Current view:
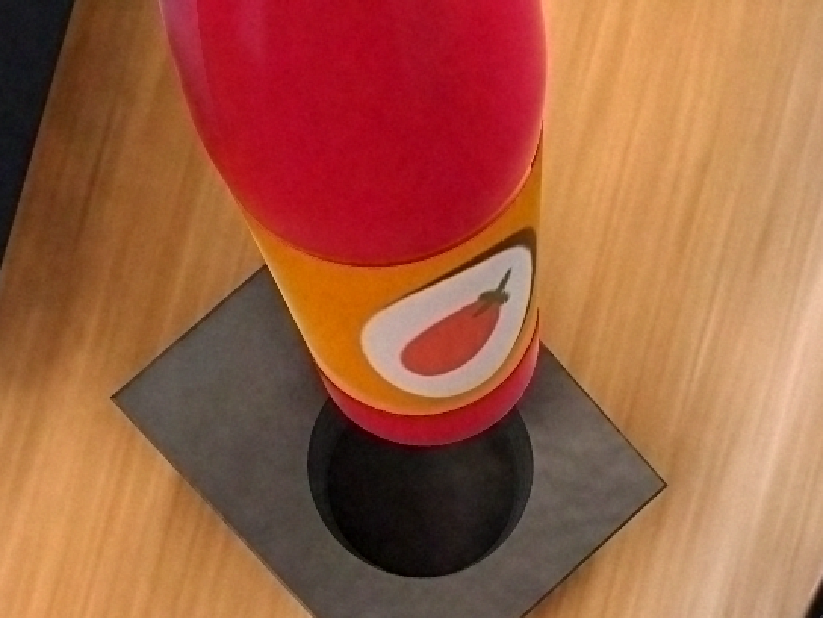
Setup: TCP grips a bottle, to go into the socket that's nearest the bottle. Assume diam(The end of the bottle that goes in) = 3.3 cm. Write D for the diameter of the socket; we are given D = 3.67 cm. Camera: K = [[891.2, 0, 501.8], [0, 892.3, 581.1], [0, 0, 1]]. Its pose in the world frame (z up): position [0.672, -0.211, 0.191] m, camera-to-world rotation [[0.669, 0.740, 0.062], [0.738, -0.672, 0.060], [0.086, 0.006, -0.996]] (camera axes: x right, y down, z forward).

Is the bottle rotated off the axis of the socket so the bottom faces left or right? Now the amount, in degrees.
Right, 6°
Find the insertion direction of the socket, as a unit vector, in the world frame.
[0.00, 0.00, -1.00]
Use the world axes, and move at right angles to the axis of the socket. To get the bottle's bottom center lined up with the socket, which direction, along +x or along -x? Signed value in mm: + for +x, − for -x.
11.4
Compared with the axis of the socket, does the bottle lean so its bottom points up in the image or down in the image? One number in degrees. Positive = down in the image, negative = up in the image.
13
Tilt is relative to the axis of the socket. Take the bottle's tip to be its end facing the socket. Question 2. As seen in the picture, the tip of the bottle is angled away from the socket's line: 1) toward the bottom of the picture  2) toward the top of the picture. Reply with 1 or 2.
1
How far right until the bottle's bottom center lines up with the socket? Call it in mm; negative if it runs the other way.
-1.1
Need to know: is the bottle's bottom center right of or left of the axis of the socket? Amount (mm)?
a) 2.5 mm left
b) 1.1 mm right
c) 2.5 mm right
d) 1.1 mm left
b
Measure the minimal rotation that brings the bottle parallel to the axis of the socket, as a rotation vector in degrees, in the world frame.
[4, 14, 0]
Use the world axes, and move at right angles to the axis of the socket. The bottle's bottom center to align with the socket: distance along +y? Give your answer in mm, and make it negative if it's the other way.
-11.8
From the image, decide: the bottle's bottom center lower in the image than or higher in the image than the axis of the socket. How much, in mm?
Higher, 16.4 mm
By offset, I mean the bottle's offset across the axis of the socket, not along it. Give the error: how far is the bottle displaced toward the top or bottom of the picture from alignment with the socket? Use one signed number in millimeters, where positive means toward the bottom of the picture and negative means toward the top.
-16.4 mm
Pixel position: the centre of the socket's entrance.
[421, 464]
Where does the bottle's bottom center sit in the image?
[428, 346]
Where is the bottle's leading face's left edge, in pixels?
[320, 349]
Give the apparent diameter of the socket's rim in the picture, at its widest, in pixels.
228 px
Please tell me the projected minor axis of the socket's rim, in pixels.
223 px
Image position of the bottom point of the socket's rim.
[421, 577]
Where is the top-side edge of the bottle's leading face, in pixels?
[431, 249]
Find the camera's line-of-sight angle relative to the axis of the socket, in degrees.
7°
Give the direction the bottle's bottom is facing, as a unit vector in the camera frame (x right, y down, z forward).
[0.02, 0.22, 0.98]
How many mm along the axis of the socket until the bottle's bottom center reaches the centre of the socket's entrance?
Hard to tell from nearly end-on: probably 6 to 22 mm. A side view would settle it.
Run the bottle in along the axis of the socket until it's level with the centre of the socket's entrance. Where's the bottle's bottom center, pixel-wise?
[428, 363]
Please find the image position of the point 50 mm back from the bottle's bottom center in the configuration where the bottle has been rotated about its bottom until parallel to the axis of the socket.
[430, 210]
